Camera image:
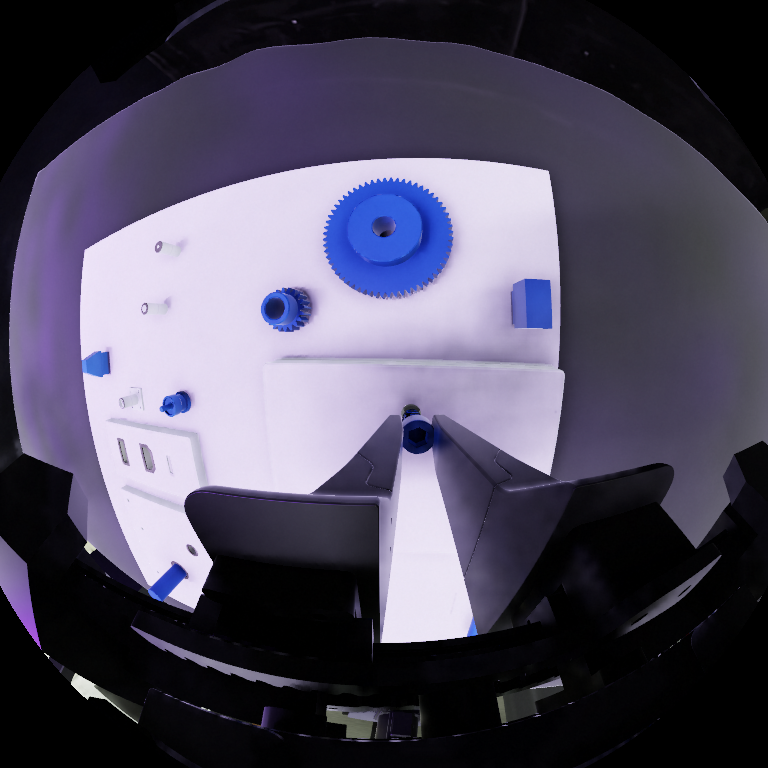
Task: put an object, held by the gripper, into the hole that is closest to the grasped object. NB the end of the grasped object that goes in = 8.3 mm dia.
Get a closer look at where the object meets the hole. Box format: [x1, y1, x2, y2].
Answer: [360, 380, 460, 480]
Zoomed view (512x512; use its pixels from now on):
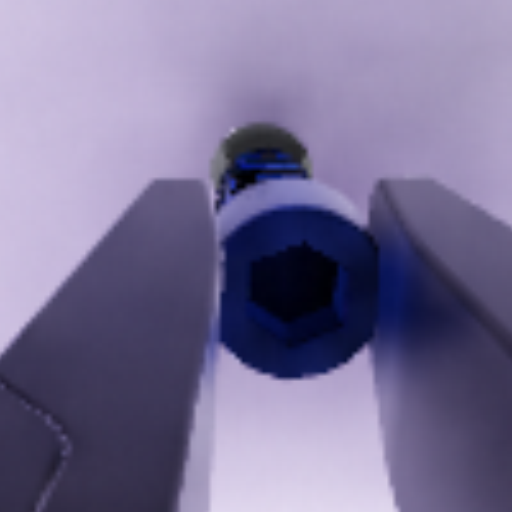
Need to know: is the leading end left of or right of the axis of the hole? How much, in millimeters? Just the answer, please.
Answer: 0 mm
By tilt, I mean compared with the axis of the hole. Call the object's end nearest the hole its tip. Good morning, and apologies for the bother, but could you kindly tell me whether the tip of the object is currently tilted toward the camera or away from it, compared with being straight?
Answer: Away
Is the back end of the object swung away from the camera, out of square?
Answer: No
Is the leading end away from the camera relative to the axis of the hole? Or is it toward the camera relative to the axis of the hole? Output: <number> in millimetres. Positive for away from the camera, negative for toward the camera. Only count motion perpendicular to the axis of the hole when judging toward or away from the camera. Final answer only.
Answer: 0
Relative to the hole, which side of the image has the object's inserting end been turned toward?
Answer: Left
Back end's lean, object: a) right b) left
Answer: a
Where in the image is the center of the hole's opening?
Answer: [261, 173]
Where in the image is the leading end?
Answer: [264, 192]
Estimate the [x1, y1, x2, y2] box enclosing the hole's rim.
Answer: [211, 124, 311, 220]
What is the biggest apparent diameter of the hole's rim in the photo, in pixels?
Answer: 100 px
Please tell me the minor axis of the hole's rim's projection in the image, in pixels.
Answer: 94 px
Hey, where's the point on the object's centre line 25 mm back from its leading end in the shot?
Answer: [287, 281]
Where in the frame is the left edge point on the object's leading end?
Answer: [216, 188]
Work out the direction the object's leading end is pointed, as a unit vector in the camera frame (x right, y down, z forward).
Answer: [0.02, -0.14, 0.99]
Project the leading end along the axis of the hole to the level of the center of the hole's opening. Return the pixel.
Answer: [265, 174]
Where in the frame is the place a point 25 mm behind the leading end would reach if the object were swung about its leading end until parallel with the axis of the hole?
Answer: [254, 290]
